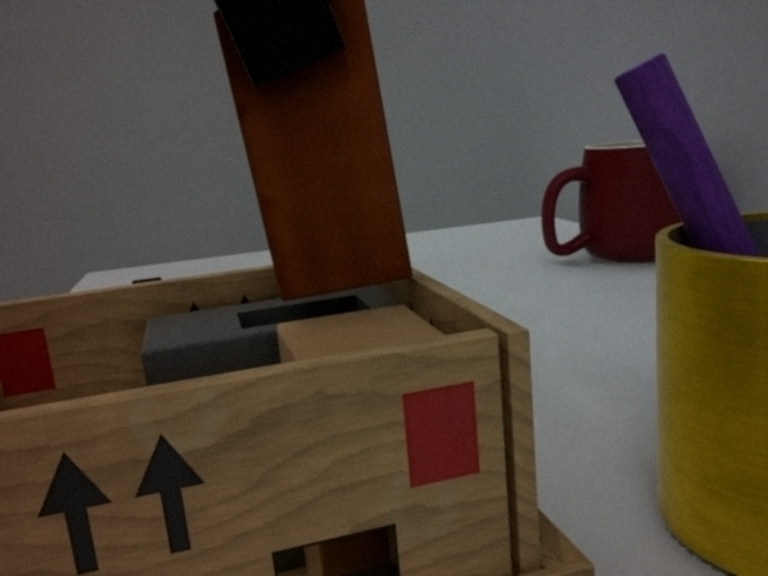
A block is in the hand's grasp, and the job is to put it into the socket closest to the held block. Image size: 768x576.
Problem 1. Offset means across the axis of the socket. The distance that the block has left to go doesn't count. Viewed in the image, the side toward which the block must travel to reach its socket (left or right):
Left
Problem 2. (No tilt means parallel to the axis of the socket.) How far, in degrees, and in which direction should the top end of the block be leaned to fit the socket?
6° to the right
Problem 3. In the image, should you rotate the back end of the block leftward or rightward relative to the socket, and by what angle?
Rightward, 6°
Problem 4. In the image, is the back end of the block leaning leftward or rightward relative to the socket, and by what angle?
Leftward, 6°
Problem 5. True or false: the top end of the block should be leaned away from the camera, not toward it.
True
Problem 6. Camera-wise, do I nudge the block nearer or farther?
farther
